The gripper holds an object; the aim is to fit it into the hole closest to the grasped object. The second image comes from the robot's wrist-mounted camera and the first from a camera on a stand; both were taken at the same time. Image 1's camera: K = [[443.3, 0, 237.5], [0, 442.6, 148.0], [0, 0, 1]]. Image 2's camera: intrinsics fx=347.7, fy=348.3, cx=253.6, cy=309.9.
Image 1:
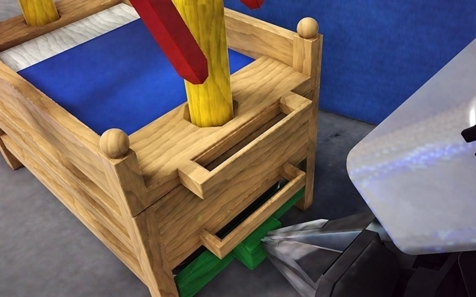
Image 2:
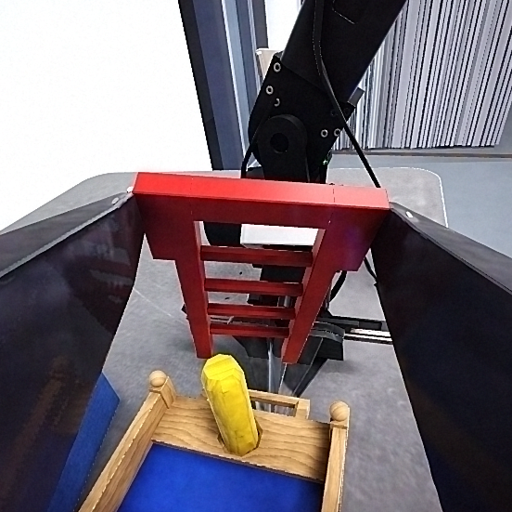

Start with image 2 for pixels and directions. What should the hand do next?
Tilt the object's back end 6.3 deg left and 21.2 deg away from the camera, pivoting on its lower end. Twist it 13.9 deg clockwise, as seen from its back end. Move the object 2.2 mm left and 3.0 mm away from the camera. Then guide it straight in.
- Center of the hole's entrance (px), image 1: (248, 130)
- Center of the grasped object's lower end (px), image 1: (231, 40)
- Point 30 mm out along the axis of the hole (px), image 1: (243, 61)
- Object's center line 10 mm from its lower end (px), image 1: (217, 14)
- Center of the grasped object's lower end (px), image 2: (246, 357)
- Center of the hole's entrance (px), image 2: (251, 400)
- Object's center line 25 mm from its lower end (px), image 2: (249, 335)
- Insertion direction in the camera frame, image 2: [0.13, 0.75, 0.65]
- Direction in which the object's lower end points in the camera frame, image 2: [-0.05, 0.50, 0.87]
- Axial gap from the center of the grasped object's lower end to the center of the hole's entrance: 38.5 mm
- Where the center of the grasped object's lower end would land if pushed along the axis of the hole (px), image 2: (256, 404)
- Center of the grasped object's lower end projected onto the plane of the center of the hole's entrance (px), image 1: (239, 133)
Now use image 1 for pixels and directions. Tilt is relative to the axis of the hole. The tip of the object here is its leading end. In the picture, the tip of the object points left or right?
right
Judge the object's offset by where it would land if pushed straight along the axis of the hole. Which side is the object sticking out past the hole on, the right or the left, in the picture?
left
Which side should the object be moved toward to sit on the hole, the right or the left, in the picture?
right
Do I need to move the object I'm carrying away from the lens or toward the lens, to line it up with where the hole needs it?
I need to move it away from the lens.
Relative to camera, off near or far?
Near
